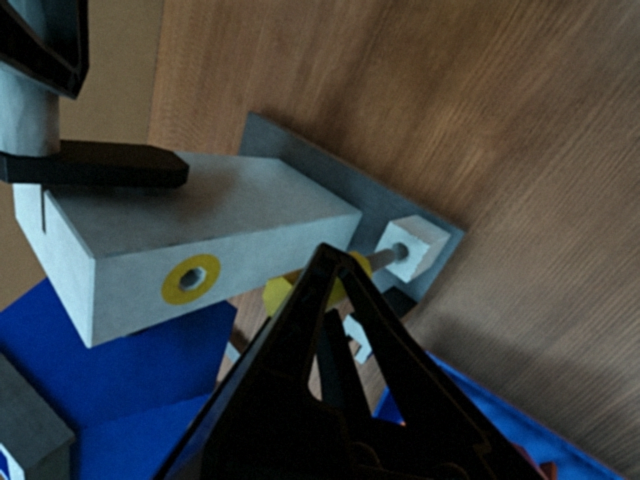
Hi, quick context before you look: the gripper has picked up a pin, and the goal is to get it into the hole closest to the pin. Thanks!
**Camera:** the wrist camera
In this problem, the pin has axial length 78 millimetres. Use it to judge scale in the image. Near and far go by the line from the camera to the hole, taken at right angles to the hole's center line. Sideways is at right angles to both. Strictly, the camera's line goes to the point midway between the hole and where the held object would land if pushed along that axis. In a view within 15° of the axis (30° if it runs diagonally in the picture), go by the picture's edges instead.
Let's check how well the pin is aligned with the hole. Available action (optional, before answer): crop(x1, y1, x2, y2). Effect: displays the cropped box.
crop(340, 200, 440, 300)
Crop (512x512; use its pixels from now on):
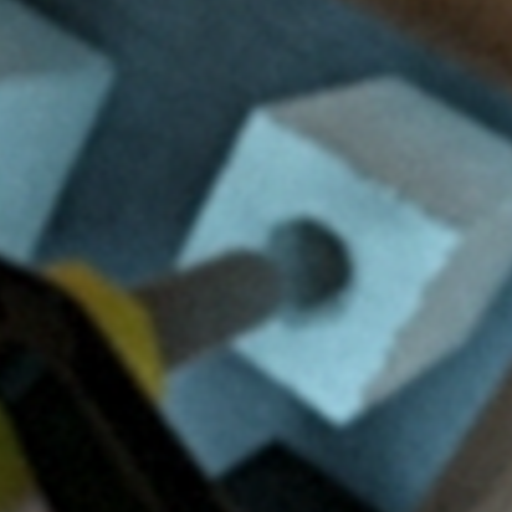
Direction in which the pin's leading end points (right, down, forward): [0.61, -0.15, 0.78]
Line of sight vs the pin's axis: 27°
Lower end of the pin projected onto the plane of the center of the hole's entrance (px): [311, 258]
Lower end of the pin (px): [266, 278]
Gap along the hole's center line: 11.1 mm
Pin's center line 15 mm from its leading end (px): [195, 310]
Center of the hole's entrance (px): [298, 266]
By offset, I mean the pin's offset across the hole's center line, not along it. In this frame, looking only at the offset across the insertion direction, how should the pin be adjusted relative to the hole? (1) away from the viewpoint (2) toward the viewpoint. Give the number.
1
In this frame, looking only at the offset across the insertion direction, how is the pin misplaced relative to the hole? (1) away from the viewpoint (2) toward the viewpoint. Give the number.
2
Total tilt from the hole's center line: 0°
